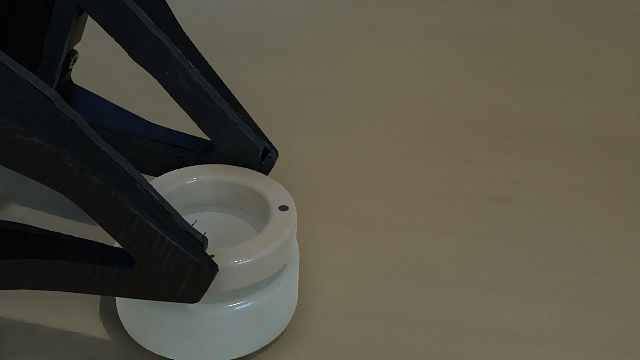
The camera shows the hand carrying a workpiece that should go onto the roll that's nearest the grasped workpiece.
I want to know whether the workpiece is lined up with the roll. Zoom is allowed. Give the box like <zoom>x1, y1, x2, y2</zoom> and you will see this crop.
<zoom>20, 20, 360, 360</zoom>
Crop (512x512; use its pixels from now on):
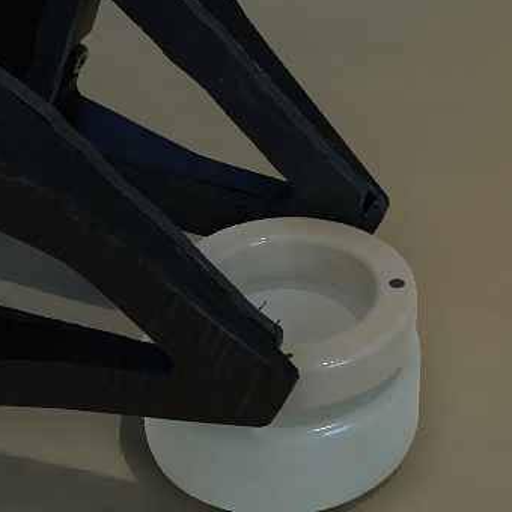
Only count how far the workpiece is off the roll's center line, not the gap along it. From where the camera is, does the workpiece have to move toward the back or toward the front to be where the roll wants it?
back
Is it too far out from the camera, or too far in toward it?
Too far in toward the camera, 0.7 mm.
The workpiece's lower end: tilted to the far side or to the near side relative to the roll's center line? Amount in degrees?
0°
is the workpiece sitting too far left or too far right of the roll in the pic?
too far right
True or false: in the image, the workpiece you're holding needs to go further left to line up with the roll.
True
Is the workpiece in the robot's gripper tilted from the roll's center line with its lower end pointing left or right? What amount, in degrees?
0°
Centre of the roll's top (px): (280, 340)
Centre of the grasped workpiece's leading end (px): (290, 328)
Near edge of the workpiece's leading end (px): (294, 413)
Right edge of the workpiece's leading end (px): (415, 322)
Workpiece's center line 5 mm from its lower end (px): (289, 302)
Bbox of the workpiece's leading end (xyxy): [163, 255, 415, 413]
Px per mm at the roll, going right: 6.5
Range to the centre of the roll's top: 20.9 cm
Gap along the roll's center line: 2.8 mm
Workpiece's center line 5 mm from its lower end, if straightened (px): (289, 303)
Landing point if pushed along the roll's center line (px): (291, 342)
